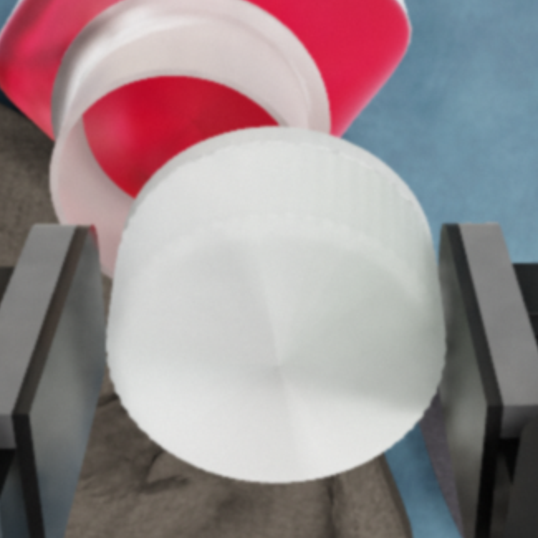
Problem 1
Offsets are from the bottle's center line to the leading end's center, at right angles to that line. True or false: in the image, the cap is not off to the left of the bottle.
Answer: True

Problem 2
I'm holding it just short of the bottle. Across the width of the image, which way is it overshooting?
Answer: To the right.

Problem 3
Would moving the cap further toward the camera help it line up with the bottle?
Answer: Yes

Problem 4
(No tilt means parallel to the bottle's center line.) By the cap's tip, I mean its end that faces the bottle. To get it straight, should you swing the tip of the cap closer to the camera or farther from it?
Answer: farther

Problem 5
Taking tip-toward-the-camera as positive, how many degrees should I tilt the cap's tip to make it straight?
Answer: -4 degrees

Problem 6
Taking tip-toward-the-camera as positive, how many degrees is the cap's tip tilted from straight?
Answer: 4 degrees
